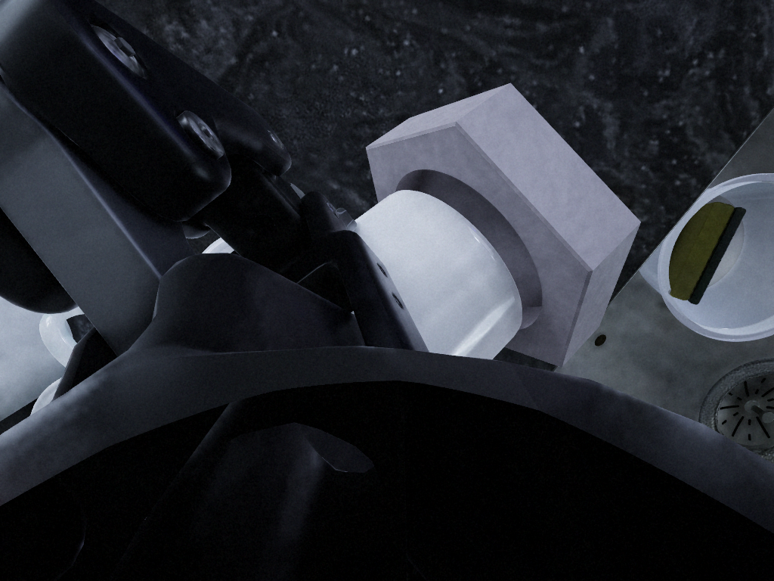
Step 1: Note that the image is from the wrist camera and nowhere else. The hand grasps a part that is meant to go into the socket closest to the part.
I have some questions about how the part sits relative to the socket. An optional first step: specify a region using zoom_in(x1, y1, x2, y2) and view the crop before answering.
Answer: zoom_in(310, 120, 660, 470)
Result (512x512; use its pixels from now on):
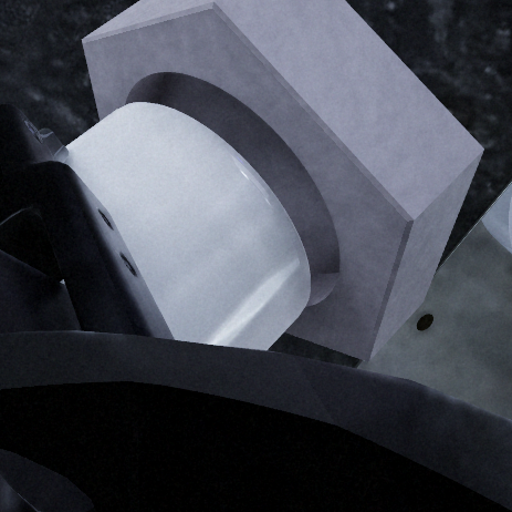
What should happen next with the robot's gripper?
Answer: Tilt the part's rear end 3° toward the camera, pivoting on its leading end. Shift the part 2 mm toward the camera. Then slide it straight in.
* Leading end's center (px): (206, 212)
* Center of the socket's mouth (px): (219, 198)
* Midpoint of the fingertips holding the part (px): (115, 286)
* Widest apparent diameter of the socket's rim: 286 px
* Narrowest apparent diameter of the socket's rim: 143 px
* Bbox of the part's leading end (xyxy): [116, 98, 314, 312]
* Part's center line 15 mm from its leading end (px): (163, 249)
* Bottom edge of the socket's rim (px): (312, 305)
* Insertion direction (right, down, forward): [0.73, -0.60, 0.32]
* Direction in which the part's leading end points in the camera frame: [0.73, -0.62, 0.28]
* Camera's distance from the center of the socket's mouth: 16.3 cm
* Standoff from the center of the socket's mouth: 4 mm
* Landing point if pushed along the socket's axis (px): (218, 201)
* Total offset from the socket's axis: 2 mm
